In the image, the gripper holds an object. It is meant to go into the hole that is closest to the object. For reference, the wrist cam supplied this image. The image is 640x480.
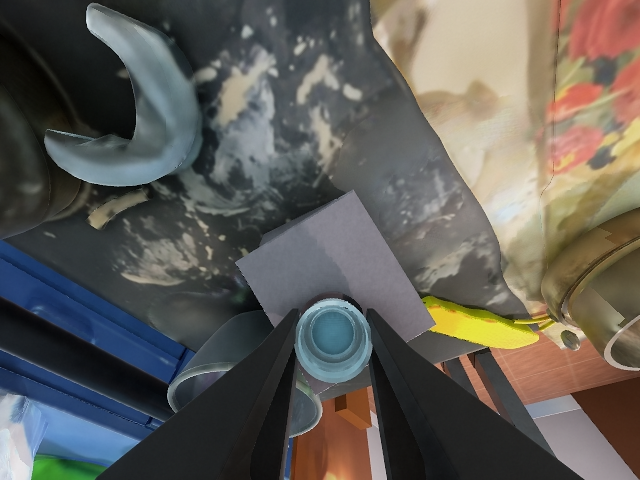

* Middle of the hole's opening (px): [332, 326]
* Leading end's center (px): [332, 331]
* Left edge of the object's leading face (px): [300, 331]
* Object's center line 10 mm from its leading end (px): [332, 336]
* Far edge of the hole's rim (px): [333, 360]
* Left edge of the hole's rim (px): [297, 327]
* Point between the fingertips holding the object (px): [332, 318]
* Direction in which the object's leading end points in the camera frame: [0.05, 0.14, 0.99]
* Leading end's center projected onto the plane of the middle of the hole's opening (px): [332, 326]
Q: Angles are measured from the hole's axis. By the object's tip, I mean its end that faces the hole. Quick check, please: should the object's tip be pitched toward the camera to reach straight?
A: Yes
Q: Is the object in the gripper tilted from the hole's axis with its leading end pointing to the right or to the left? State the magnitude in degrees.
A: 0°
